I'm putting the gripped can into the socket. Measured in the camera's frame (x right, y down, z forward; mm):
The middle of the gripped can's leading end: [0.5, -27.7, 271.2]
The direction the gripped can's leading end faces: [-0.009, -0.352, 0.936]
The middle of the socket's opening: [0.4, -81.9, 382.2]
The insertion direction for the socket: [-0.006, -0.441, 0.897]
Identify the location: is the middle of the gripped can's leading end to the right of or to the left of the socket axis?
Left
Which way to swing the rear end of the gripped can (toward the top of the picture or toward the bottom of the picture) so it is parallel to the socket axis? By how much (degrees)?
Down, 6°
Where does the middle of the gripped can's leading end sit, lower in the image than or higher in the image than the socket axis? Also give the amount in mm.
Higher, 0.4 mm
